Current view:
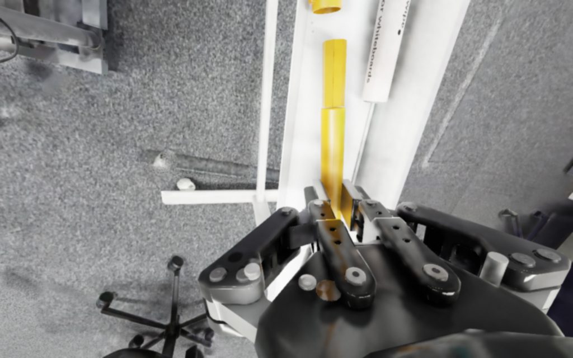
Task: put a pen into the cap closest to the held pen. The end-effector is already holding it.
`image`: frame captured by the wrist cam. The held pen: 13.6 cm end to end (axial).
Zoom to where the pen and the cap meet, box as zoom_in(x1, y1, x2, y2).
zoom_in(260, 0, 410, 150)
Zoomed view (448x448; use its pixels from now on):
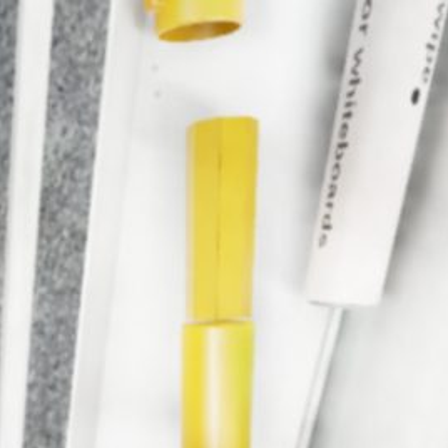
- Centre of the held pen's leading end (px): (222, 124)
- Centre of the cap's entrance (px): (199, 31)
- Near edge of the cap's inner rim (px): (198, 22)
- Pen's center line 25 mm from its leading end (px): (219, 264)
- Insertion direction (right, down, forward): [-0.08, -0.89, -0.45]
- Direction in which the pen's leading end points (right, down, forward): [-0.05, -0.93, -0.36]
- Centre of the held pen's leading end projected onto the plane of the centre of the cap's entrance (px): (223, 30)
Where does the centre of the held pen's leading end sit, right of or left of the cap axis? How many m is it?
0.0043 m right
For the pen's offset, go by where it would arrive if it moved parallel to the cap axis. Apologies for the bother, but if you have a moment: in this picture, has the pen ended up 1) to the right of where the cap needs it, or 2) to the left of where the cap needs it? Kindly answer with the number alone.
1
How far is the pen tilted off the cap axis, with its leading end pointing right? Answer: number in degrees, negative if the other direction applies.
1
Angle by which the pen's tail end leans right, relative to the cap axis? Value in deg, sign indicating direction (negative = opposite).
-1
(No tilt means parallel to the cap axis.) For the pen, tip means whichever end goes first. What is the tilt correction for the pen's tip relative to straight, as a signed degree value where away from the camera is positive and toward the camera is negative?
-6°
